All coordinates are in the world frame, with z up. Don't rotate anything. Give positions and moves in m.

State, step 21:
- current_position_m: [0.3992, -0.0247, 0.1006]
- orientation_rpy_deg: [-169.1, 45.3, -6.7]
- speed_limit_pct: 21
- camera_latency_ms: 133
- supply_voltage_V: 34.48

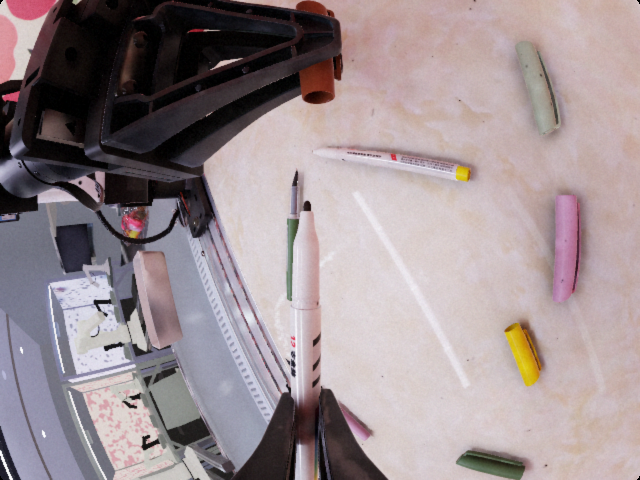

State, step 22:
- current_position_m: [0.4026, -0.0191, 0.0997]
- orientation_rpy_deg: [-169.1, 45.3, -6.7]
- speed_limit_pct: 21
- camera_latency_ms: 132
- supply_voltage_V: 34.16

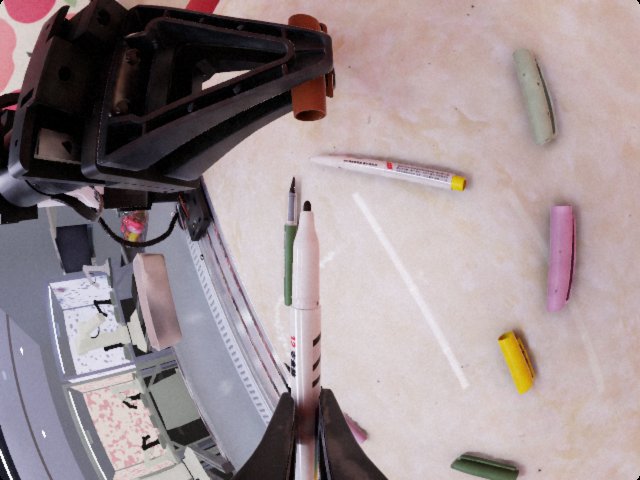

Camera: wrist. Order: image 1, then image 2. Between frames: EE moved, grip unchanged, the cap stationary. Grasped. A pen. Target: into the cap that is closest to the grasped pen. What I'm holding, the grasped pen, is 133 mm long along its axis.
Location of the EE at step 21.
[0.3992, -0.0247, 0.1006]
